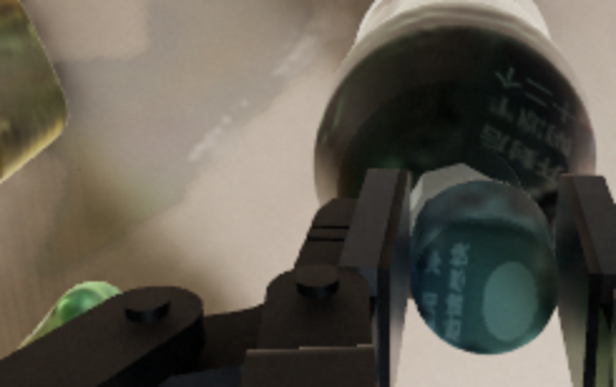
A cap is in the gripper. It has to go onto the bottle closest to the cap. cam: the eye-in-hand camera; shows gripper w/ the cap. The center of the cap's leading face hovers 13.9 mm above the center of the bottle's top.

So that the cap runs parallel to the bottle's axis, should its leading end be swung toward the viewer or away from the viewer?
away
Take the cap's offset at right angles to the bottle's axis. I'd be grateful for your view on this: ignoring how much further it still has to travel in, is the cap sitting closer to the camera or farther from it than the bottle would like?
closer
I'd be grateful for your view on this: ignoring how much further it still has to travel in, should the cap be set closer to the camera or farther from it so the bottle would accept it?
farther
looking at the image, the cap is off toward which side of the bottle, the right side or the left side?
the right side
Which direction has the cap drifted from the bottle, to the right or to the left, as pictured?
It has drifted to the right.
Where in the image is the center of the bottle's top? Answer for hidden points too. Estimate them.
(455, 235)
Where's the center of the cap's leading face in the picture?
(482, 245)
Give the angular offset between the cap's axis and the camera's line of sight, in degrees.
26.6°
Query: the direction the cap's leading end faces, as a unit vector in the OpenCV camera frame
[0.00, -0.30, 0.95]
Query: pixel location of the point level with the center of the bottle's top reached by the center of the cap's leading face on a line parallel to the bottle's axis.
(479, 215)
